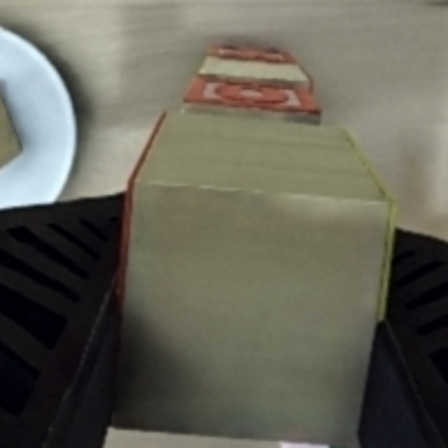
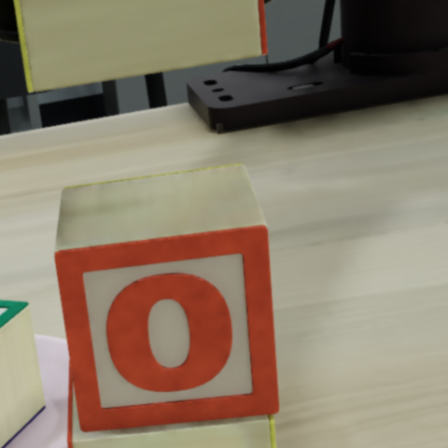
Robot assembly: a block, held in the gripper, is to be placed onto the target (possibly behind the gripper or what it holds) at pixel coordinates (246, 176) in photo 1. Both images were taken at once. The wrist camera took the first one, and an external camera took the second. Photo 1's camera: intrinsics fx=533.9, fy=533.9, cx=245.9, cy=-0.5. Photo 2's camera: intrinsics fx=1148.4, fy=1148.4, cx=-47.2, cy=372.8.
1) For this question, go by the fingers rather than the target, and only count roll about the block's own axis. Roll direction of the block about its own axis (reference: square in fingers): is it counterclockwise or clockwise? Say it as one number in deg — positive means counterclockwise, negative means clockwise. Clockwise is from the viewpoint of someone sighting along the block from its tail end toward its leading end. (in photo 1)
0
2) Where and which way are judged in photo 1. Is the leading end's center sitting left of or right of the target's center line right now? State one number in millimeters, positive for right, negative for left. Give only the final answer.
-0.2
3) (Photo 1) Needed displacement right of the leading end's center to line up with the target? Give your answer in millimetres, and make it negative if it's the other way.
0.2
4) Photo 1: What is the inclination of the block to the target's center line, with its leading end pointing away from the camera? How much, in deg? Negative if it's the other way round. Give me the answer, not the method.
-3
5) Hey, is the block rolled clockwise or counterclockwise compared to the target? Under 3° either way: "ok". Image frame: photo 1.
ok
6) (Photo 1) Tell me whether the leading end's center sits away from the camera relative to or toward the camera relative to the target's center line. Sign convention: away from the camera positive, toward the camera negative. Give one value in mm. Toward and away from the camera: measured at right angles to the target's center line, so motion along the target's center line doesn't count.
-3.2
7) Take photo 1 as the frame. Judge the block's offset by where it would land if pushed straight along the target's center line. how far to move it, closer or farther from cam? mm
farther, 3.2 mm
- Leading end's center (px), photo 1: (245, 204)
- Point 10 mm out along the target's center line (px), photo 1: (246, 195)
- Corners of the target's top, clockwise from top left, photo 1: (182, 97), (323, 110), (308, 255), (169, 242)
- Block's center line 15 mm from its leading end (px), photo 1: (247, 252)
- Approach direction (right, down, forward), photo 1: [-0.01, -0.01, 1.00]
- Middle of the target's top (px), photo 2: (155, 204)
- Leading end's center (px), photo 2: (143, 57)
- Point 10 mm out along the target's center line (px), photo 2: (147, 138)
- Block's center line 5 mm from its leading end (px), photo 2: (139, 19)
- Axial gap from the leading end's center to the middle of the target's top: 22.2 mm
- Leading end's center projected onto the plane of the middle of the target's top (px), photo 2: (160, 210)
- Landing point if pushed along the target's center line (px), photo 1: (244, 161)
